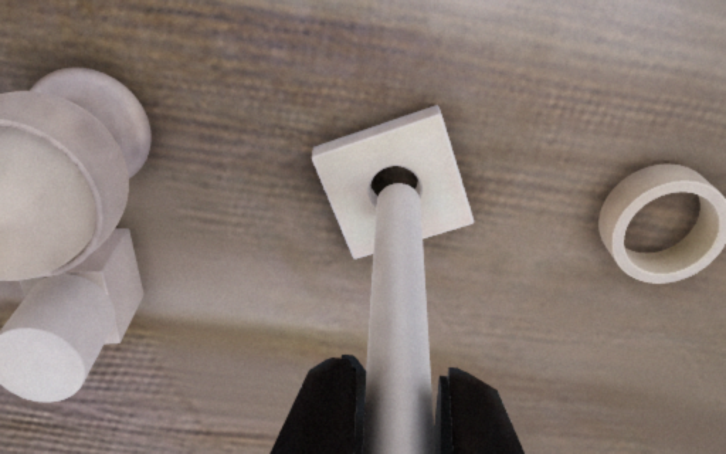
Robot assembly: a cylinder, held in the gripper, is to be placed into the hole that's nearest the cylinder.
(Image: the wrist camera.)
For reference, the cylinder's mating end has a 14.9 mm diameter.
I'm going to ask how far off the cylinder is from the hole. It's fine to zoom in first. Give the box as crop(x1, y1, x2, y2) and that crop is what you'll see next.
crop(320, 120, 500, 300)
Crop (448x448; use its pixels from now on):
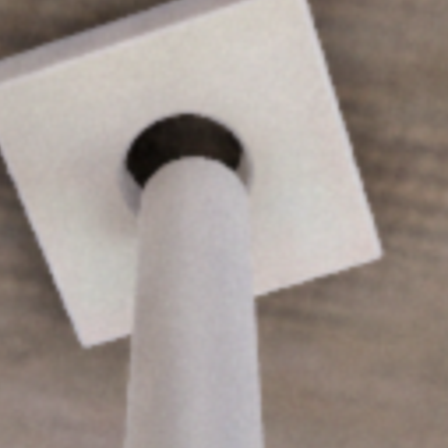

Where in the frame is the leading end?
x=194, y=205

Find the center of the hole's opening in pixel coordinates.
x=185, y=173

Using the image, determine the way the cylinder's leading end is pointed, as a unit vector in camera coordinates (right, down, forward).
[0.03, -0.49, 0.87]

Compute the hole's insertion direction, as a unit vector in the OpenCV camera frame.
[-0.01, -0.48, 0.88]

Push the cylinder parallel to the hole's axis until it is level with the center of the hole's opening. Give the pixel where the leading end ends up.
x=192, y=194

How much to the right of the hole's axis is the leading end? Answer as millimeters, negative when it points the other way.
0.6

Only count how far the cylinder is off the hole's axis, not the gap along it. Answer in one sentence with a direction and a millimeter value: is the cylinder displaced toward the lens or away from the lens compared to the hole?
It is displaced 3.3 mm away from the lens.

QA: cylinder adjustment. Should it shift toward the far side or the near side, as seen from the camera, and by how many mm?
Near side, 3.3 mm

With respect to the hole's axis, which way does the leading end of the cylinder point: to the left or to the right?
right
